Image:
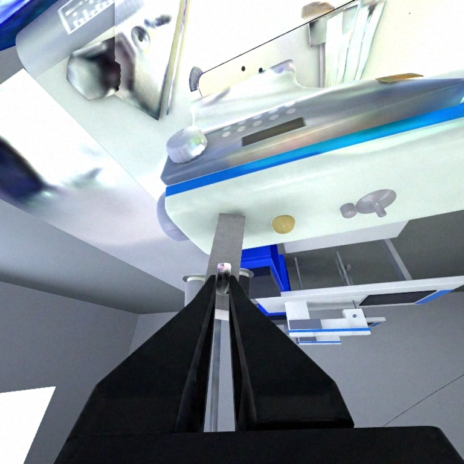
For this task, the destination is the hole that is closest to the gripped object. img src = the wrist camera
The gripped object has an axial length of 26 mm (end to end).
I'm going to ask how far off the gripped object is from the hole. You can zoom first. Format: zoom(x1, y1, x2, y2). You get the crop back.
zoom(180, 230, 280, 330)
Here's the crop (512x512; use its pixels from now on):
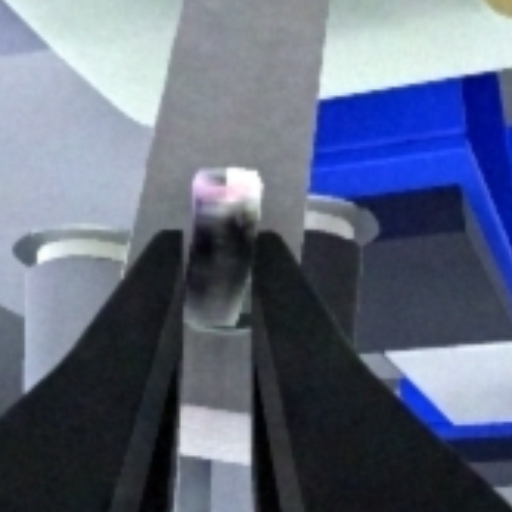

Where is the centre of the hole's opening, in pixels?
(229, 304)

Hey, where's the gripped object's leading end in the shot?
(210, 310)

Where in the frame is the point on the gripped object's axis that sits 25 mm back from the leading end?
(226, 190)

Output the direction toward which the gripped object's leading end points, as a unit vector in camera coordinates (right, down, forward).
[-0.11, 0.74, 0.66]

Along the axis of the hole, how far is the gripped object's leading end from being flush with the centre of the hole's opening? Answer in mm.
15.6 mm

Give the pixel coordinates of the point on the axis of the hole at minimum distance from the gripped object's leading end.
(234, 268)

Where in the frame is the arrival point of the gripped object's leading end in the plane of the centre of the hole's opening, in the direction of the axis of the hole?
(208, 343)

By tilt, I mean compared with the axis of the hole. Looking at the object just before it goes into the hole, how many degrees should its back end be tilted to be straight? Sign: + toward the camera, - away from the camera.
+14°

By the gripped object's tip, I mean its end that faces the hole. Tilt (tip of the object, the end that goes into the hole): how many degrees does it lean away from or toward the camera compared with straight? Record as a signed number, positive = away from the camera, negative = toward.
-14°

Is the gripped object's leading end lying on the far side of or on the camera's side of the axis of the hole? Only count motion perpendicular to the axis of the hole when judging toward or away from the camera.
camera's side

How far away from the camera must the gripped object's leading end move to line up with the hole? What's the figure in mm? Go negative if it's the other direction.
5.7

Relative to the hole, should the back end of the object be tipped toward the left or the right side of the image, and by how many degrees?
Toward the left side, 2 degrees

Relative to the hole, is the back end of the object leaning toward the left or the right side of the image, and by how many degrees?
Toward the right side, 2 degrees

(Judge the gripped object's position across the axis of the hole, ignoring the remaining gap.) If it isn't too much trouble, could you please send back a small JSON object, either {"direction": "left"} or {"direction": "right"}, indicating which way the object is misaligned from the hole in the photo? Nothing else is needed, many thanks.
{"direction": "left"}

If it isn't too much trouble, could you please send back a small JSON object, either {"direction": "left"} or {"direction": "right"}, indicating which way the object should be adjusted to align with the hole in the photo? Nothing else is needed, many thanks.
{"direction": "right"}
